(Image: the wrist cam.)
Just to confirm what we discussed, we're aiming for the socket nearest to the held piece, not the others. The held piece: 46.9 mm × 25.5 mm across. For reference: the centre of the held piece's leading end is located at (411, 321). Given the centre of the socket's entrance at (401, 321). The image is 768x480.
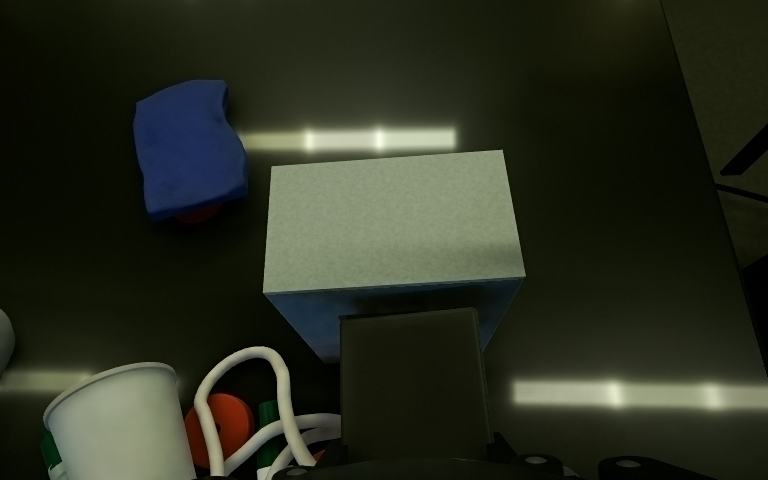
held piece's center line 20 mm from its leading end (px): (415, 379)
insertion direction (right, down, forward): [-0.04, -0.90, 0.43]
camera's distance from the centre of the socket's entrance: 20.3 cm
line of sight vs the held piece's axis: 76°
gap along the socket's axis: 8 mm
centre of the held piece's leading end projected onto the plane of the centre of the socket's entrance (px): (409, 300)
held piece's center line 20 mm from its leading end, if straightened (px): (415, 378)
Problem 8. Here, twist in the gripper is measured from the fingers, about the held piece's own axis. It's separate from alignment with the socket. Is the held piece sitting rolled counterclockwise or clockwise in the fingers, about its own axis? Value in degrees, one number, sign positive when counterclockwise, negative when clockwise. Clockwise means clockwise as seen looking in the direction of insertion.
7
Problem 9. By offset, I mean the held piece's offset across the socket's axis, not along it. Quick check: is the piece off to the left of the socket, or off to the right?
It's off to the right.
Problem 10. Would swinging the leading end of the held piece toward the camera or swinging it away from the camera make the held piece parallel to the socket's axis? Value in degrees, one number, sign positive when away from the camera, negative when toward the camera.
2
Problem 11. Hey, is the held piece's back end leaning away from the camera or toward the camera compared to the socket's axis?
away
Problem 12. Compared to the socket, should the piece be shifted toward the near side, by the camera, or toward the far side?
Toward the far side, 28 mm.
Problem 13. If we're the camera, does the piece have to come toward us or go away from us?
away from us
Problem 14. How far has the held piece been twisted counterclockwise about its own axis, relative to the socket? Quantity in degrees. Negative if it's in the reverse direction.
8
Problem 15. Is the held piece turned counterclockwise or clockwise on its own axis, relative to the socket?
counterclockwise
